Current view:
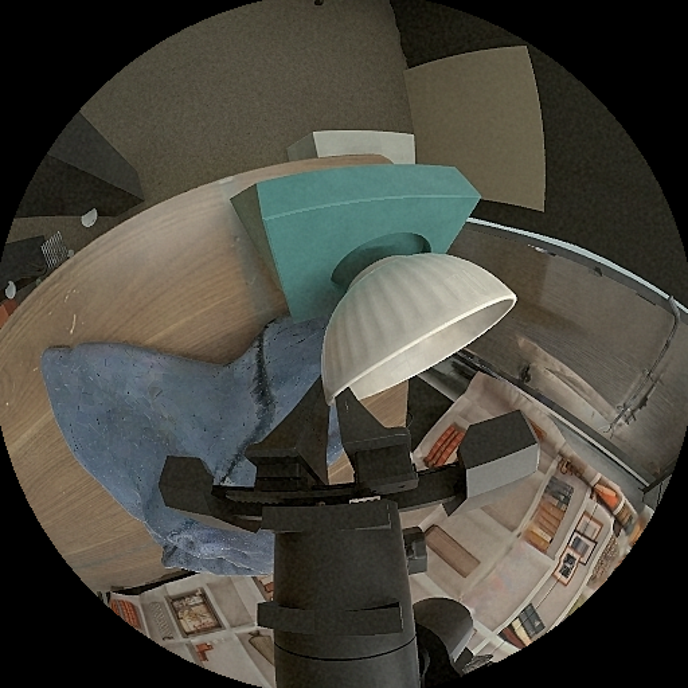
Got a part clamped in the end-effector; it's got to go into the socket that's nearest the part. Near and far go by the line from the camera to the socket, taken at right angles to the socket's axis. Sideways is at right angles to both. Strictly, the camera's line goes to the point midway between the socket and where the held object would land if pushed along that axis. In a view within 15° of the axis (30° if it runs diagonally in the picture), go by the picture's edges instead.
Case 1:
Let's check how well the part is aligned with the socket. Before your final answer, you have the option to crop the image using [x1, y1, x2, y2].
[280, 160, 540, 420]
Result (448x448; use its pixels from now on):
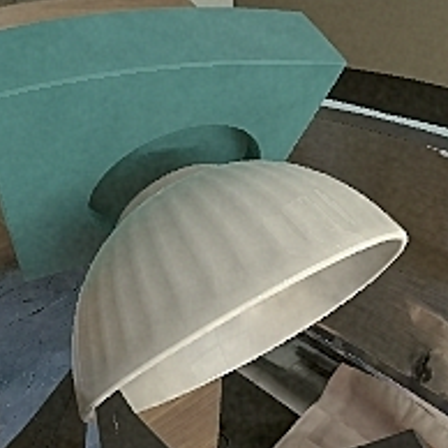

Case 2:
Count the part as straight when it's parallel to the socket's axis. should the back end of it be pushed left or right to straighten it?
left

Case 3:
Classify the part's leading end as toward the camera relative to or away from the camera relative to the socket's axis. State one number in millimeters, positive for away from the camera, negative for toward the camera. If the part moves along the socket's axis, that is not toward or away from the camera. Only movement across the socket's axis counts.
2

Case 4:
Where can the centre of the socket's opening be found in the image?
[177, 188]

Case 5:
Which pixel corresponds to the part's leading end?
[175, 209]

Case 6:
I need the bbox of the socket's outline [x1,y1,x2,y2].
[88, 125, 260, 236]

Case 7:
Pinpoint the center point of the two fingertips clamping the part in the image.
[90, 370]

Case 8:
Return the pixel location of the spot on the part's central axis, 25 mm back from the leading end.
[204, 257]

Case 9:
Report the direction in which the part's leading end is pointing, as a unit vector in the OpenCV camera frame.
[-0.41, -0.86, 0.32]

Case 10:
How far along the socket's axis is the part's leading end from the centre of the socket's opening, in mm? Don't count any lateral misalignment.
8 mm

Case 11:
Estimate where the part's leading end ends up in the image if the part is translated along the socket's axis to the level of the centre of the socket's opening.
[168, 194]
